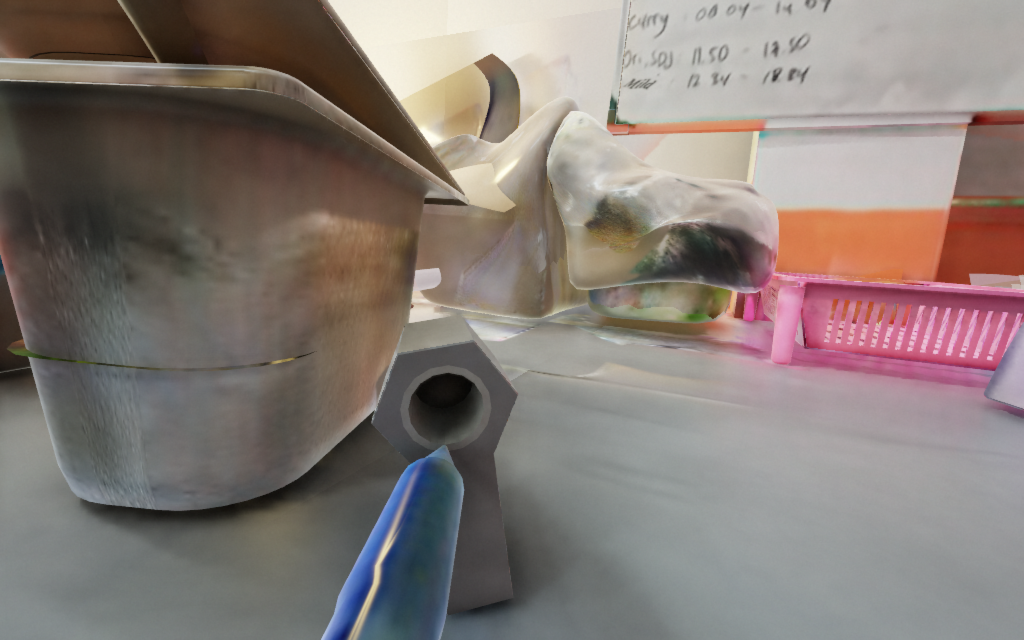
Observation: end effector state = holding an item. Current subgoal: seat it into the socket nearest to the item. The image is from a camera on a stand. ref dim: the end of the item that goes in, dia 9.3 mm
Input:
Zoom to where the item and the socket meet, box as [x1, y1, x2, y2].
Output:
[290, 370, 560, 640]
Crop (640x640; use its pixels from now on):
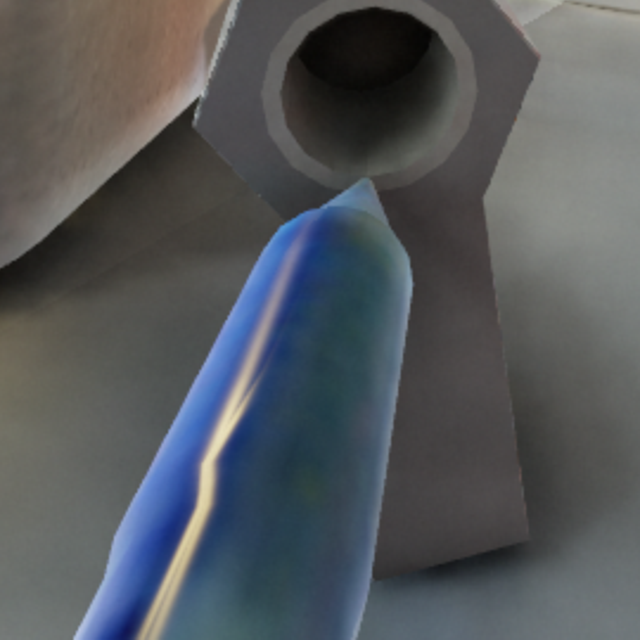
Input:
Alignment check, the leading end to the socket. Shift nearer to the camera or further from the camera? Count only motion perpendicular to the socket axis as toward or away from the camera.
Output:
Nearer
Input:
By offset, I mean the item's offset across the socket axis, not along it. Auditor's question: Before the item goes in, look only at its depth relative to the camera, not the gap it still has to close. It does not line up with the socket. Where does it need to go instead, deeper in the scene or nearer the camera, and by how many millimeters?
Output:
Nearer the camera, 7 mm
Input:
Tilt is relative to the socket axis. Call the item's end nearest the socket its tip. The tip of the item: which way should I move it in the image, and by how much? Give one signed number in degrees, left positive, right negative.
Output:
7°
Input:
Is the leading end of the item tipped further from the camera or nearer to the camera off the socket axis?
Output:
Further
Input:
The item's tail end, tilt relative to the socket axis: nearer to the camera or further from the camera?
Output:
Nearer
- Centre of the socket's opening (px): (371, 92)
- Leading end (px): (365, 185)
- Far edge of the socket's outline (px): (380, 176)
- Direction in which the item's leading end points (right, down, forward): [-0.05, -0.04, 1.00]
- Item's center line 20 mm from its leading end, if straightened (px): (378, 334)
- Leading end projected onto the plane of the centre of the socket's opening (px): (364, 178)
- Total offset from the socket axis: 7 mm
